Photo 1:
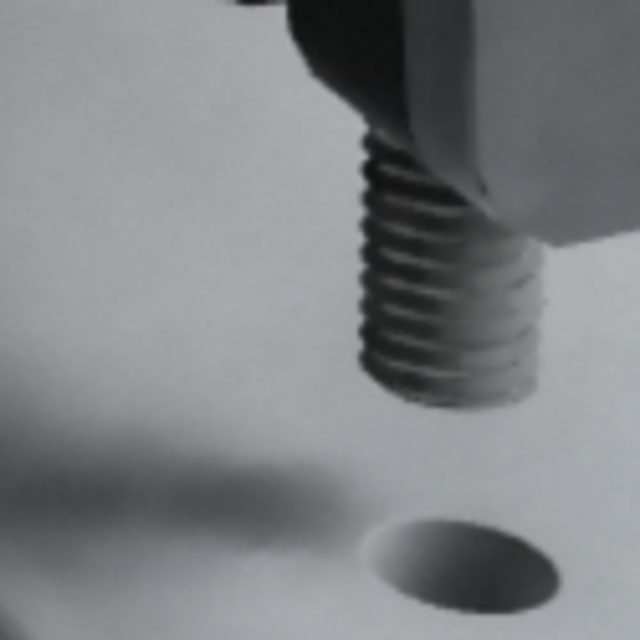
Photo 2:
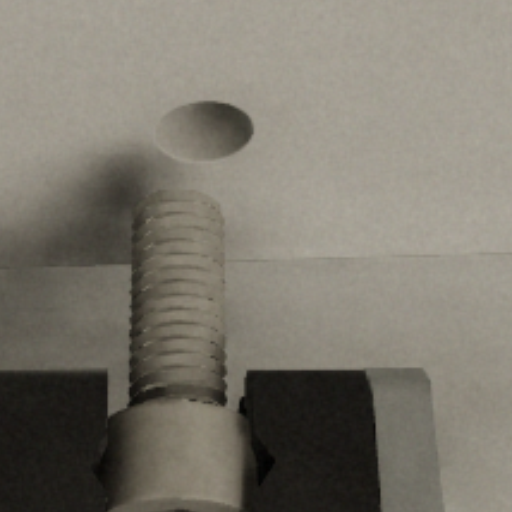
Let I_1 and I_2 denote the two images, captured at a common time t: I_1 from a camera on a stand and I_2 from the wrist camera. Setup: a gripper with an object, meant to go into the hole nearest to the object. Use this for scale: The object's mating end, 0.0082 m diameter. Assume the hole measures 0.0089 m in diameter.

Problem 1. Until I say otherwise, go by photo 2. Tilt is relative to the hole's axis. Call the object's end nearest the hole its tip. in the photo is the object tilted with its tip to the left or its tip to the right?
right

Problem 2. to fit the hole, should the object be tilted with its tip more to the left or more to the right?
left

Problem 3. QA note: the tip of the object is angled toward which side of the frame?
Right

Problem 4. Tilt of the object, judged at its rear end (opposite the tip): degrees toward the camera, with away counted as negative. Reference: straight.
-5°

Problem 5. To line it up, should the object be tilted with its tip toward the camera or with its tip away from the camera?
Tilt it 5° with its tip away from the camera.

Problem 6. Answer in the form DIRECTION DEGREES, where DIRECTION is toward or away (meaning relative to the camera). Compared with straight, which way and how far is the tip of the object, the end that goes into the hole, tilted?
toward 5

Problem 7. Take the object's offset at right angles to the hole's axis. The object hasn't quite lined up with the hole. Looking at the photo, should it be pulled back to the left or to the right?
It should be pulled back to the right.

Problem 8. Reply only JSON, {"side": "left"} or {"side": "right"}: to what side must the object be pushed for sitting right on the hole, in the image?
{"side": "right"}
